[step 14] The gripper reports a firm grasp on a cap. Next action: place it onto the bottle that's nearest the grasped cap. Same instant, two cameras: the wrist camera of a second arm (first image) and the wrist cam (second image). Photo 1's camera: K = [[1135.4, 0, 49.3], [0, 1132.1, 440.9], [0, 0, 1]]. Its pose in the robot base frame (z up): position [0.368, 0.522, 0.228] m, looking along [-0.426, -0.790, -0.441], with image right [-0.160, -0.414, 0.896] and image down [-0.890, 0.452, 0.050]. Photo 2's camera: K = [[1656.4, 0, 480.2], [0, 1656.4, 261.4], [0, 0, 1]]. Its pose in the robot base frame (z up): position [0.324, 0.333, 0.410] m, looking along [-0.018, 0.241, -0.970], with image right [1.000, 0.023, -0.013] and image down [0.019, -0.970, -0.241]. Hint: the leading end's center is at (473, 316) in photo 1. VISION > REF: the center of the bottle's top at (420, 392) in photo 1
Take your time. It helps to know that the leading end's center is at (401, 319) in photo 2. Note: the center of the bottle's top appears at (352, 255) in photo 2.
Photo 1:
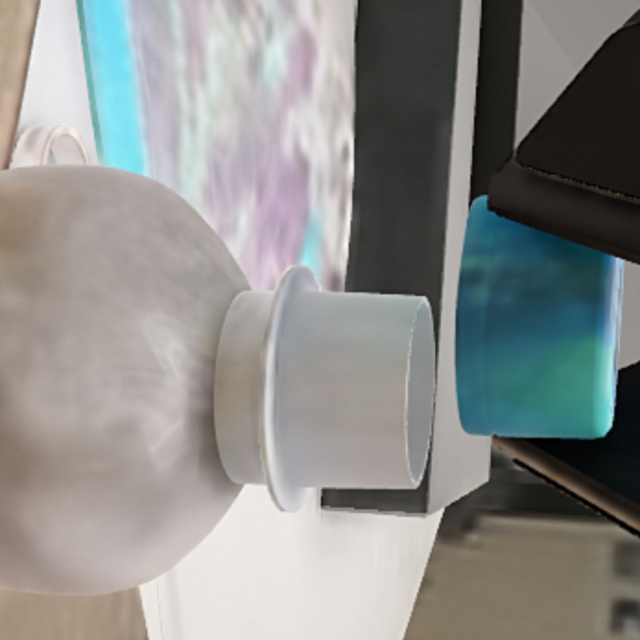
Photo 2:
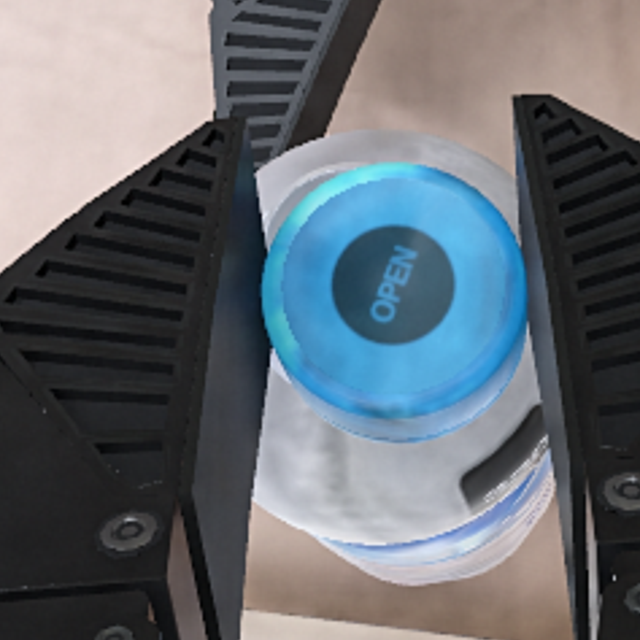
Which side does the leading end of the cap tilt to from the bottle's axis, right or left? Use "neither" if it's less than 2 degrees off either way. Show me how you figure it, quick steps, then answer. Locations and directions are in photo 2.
Leading end at (401, 319)
10 mm back along its center line: (396, 299)
If it were straight, that would be at (396, 301)
The difference has a component of 0.4 px right
At about 8.56 px/mm, that's 0.4 / 8.56 = 0.0 mm
Its rear end leans asin(0.0 / 10) = 0° that way
So: neither

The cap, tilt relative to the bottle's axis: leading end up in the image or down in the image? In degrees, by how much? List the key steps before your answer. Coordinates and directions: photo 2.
Leading end at (401, 319)
10 mm back along its center line: (396, 299)
If it were straight, that would be at (396, 301)
The difference has a component of 2.1 px up in the image
At about 8.36 px/mm, that's 2.1 / 8.36 = 0.3 mm
Its rear end leans asin(0.3 / 10) = 2° that way, so its leading end points down in the image
So: Down, 2 degrees

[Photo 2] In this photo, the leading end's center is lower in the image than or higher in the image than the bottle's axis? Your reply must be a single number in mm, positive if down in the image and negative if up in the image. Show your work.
Leading end at (401, 319), bottle at (352, 255)
Gap along the axis ≈ 5.3 mm
Pushed straight on, it lands at (403, 328)
Its miss has a component of 72.9 px down in the image
Scale that way ≈ 7.71 px/mm
Offset = 72.9 / 7.71 = 9.5 mm
So: 9.5
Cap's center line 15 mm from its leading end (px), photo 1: (600, 317)
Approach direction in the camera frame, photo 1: [-0.90, -0.05, 0.44]
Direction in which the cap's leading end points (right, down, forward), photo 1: [-0.88, -0.06, 0.46]
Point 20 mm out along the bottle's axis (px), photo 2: (337, 213)
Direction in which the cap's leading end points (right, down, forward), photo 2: [0.01, 0.27, 0.96]
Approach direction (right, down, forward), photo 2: [0.01, 0.24, 0.97]
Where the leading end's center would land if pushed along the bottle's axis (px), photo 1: (430, 316)

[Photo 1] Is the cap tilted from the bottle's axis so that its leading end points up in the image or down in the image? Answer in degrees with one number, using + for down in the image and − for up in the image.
0
